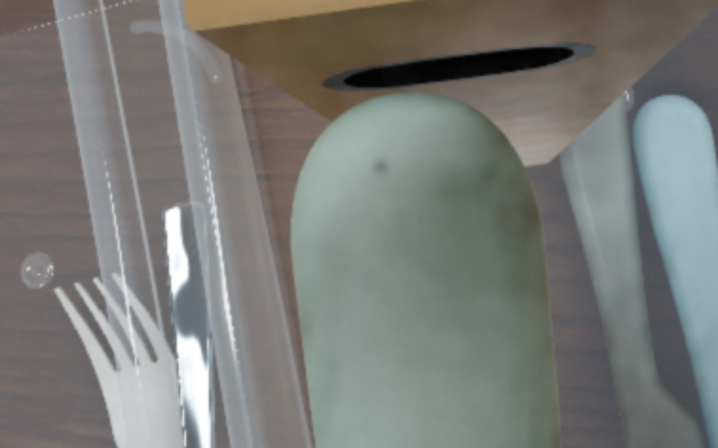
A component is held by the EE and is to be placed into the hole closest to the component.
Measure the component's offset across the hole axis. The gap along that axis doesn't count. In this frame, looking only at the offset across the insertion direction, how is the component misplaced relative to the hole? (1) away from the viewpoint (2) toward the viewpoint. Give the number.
2
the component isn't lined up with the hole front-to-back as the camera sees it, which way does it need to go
back, away from the camera
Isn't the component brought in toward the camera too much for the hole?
Yes
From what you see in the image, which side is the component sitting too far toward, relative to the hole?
The left
